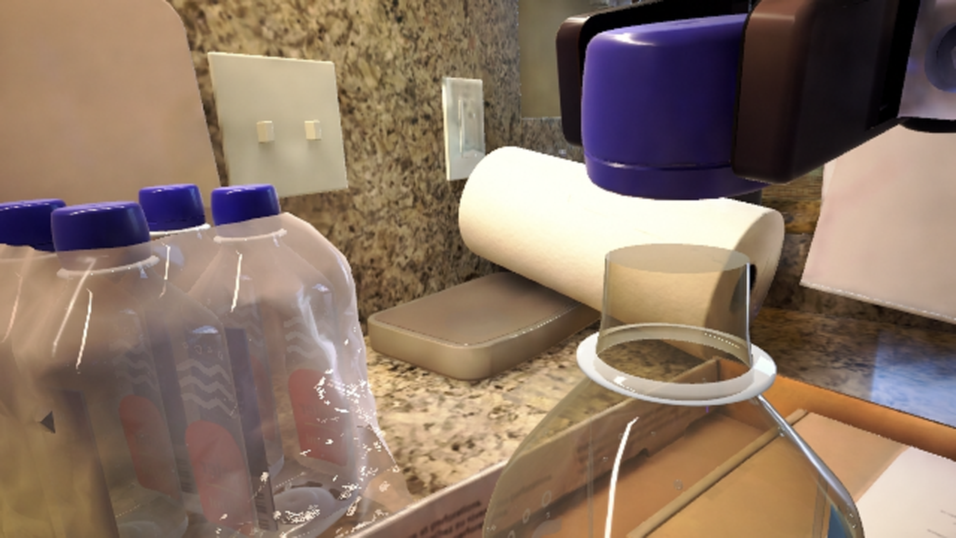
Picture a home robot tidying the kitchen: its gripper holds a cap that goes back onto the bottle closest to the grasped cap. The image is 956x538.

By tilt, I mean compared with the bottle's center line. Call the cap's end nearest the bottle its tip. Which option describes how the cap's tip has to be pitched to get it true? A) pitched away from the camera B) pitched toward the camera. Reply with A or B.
B
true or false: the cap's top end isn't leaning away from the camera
true
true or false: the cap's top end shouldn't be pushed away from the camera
false
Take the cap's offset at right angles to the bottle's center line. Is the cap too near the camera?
Yes
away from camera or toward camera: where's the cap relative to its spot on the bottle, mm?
toward camera, 3 mm
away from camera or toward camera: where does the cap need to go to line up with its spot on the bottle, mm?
away from camera, 3 mm
